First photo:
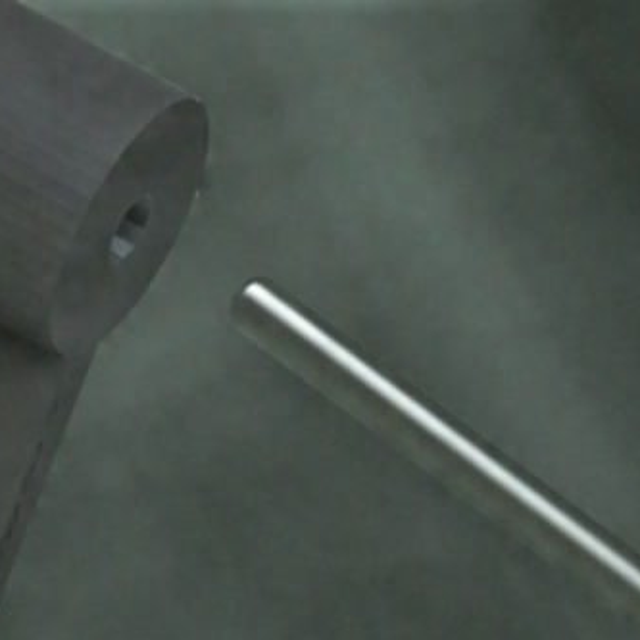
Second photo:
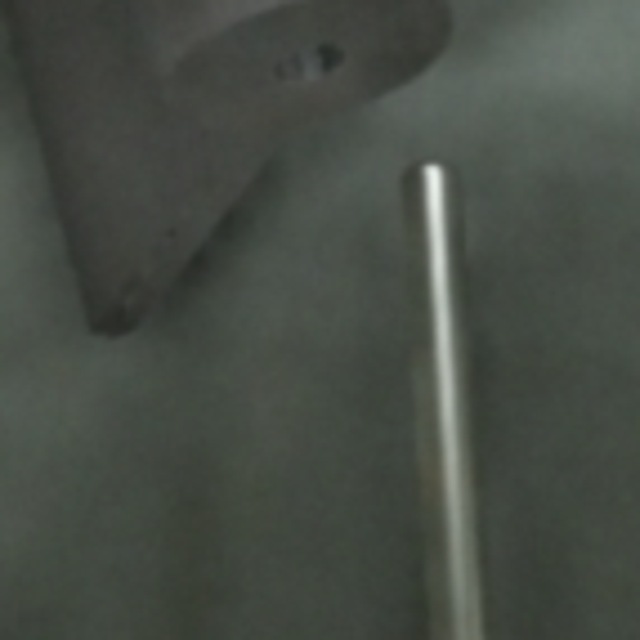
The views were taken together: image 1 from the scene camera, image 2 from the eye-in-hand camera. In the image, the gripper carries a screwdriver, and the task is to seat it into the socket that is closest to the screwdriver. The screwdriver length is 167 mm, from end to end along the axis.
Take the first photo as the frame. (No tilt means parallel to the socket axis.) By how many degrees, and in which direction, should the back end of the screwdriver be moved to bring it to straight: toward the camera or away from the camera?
10°, away from the camera
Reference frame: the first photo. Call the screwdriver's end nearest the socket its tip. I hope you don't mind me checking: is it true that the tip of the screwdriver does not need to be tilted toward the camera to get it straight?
No
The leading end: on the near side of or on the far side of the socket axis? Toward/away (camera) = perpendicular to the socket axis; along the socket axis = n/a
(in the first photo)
Far side
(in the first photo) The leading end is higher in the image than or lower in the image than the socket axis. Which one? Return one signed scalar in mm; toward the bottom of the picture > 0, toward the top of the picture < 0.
0.5
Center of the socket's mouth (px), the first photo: (130, 228)
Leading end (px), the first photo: (243, 297)
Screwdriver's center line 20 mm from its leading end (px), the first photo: (431, 436)
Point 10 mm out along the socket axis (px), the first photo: (241, 288)
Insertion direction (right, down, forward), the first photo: [-0.85, -0.48, 0.21]
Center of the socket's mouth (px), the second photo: (309, 64)
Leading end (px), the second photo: (430, 167)
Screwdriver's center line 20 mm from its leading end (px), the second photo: (449, 416)
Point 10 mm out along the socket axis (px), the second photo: (346, 188)
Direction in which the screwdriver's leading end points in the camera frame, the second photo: [-0.10, -0.96, 0.28]
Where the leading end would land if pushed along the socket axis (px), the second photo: (404, 84)
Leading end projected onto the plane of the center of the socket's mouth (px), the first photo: (166, 255)
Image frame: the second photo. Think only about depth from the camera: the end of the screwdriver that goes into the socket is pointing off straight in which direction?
Away from the camera
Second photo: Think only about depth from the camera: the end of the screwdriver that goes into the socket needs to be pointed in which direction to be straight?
Toward the camera
